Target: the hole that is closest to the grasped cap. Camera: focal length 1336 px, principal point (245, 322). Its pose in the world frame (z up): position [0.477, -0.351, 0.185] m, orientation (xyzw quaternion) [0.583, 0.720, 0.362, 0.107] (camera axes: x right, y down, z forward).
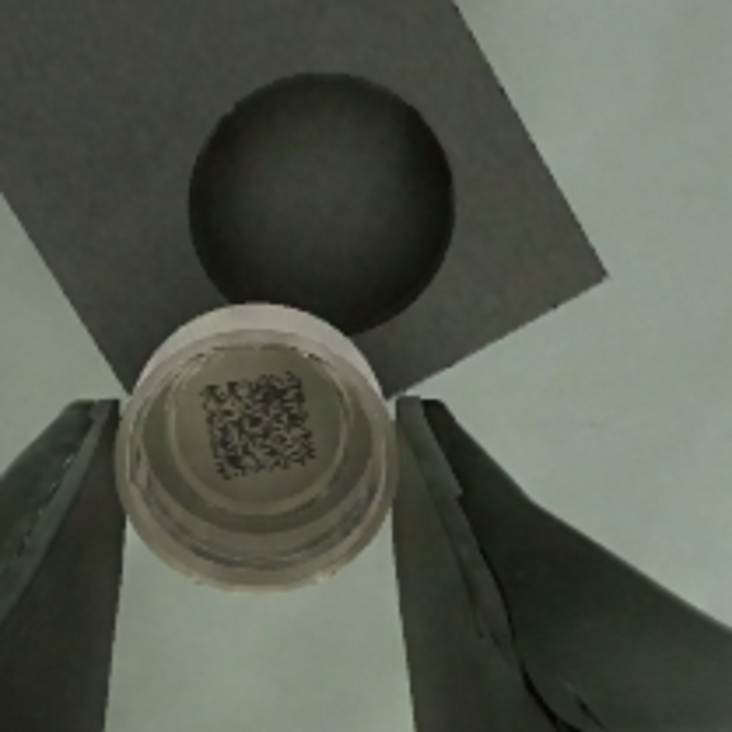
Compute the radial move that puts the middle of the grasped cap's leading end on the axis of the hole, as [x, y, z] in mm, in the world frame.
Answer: [-21.7, 2.6, -9.1]
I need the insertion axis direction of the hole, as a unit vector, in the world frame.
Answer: [0.39, 0.45, -0.80]
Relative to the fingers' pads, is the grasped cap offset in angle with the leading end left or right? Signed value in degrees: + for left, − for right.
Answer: 0
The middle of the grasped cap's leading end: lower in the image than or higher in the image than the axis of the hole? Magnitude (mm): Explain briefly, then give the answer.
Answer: Leading end at (258, 422), hole at (320, 208)
Gap along the axis ≈ 18.9 mm
Pushed straight in, it lands at (269, 383)
Its miss has a component of 175.5 px down in the image
Scale that way ≈ 7.7 px/mm
Offset = 175.5 / 7.7 = 22.8 mm
=> lower, 22.8 mm
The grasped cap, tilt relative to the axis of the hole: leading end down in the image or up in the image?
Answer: up
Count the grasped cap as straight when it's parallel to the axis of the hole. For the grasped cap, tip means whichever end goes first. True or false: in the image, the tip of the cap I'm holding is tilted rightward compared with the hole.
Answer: False
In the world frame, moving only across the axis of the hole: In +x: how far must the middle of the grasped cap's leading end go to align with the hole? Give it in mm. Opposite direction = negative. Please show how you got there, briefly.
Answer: Move right ≈ 6.4 mm, along [-0.33, 0.88, 0.33]
Move down in the image ≈ -22.8 mm, along [0.86, 0.14, 0.49]
x: 6.4 × -0.33 + -22.8 × 0.86 = -21.7 mm
=> -21.7
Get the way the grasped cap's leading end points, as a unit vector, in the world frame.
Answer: [0.35, 0.39, -0.85]
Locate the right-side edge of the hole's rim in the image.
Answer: (455, 209)
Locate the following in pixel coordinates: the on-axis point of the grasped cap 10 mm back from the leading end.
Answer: (256, 452)
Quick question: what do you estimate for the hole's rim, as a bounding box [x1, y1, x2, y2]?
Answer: [187, 72, 455, 339]
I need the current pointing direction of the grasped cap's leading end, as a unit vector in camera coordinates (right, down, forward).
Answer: [0.03, -0.26, 0.96]
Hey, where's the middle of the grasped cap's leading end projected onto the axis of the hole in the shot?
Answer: (315, 226)
